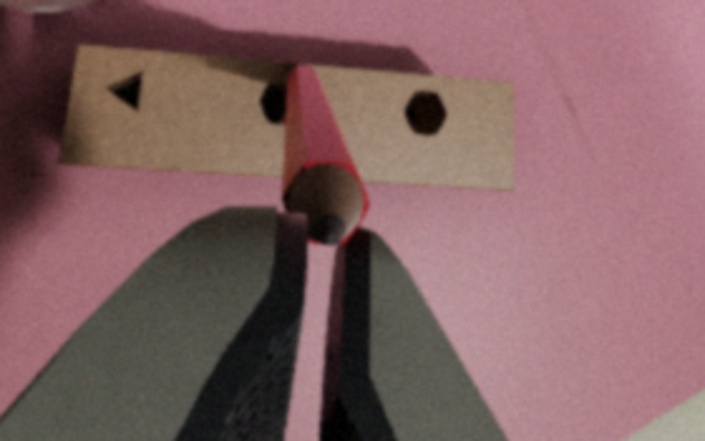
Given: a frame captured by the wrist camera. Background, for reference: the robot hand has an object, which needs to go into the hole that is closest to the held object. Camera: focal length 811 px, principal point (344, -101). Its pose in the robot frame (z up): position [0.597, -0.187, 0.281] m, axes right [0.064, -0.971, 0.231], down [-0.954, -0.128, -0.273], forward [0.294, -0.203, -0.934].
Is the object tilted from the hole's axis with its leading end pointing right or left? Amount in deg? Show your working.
Leading end at (303, 79)
50 mm back along its center line: (307, 99)
If it were straight, that would be at (346, 64)
The difference has a component of 37.6 px left
At about 4.59 px/mm, that's 37.6 / 4.59 = 8.2 mm
Its tail end leans asin(8.2 / 50) = 9° that way, so its leading end points right
Final answer: right, 9°
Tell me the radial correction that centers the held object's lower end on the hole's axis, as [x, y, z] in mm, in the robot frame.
[-6.1, 4.7, 0.0]
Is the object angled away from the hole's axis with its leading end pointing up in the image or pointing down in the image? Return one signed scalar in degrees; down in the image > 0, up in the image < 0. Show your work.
Leading end at (303, 79)
50 mm back along its center line: (307, 99)
If it were straight, that would be at (346, 64)
The difference has a component of 34.8 px down in the image
At about 4.8 px/mm, that's 34.8 / 4.8 = 7.2 mm
Its tail end leans asin(7.2 / 50) = 8° that way, so its leading end points up in the image
Final answer: -8
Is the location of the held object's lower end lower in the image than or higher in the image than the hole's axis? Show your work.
Leading end at (303, 79), hole at (282, 101)
Gap along the axis ≈ 3.0 mm
Pushed straight in, it lands at (301, 80)
Its miss has a component of 21.6 px up in the image
Scale that way ≈ 3.75 px/mm
Offset = 21.6 / 3.75 = 5.8 mm
Final answer: higher
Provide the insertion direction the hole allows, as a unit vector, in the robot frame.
[0.00, 0.00, -1.00]
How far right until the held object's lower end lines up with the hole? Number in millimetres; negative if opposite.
-5.1
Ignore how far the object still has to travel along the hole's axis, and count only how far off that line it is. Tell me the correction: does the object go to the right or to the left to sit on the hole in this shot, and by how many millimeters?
To the left, 5.1 millimeters
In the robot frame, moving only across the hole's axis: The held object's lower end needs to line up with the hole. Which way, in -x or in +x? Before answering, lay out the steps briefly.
Move right ≈ -5.1 mm, along [0.07, -1.00, 0.00]
Move down in the image ≈ 5.8 mm, along [-1.00, -0.07, 0.00]
x: -5.1 × 0.07 + 5.8 × -1.0 = -6.2 mm
Final answer: -x
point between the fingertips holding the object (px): (320, 206)
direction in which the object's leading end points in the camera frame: [-0.07, 0.14, 0.99]
